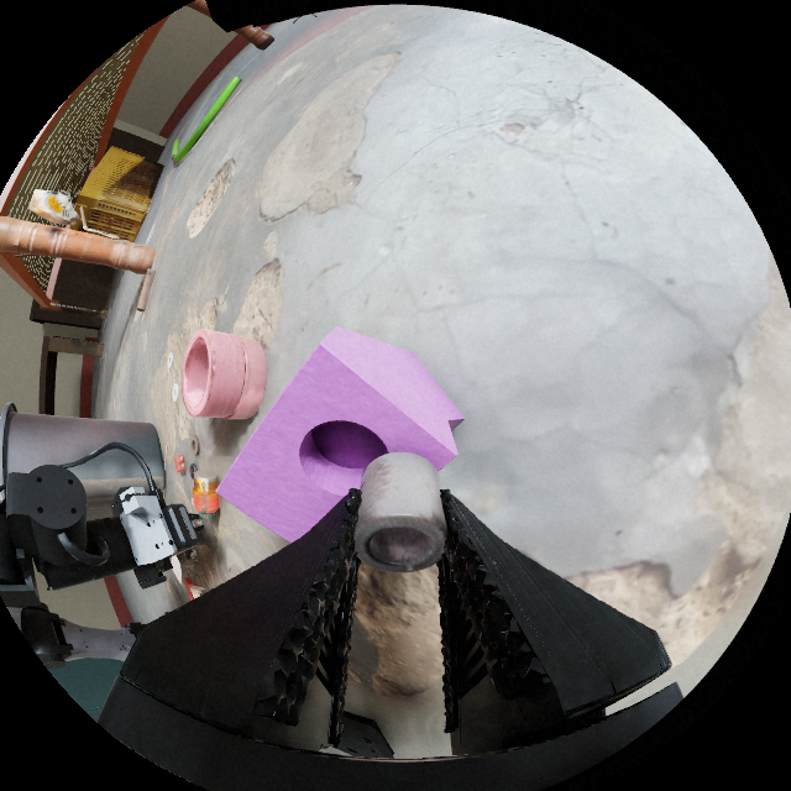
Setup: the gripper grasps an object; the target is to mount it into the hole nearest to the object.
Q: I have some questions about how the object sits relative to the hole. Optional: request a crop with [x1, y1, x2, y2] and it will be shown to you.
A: [240, 250, 610, 620]
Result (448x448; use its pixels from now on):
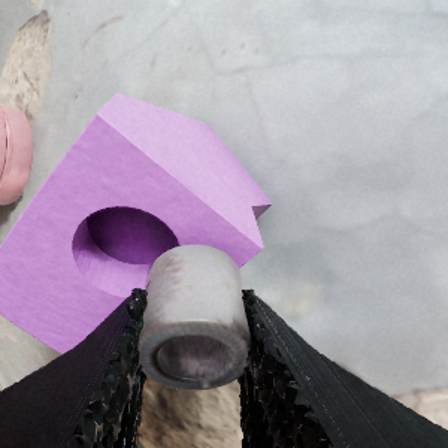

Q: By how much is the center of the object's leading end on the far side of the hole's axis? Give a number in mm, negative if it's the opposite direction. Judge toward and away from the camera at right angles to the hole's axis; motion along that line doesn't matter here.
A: 6

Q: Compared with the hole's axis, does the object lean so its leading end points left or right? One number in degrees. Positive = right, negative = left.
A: 0
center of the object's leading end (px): (194, 281)
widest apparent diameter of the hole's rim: 111 px
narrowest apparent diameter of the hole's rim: 89 px
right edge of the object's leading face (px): (240, 286)
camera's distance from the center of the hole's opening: 10.7 cm
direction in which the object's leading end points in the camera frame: [0.01, -0.40, 0.92]
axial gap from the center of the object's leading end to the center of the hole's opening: 1 mm
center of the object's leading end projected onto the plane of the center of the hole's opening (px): (194, 279)
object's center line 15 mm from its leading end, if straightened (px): (194, 317)
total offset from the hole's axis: 21 mm
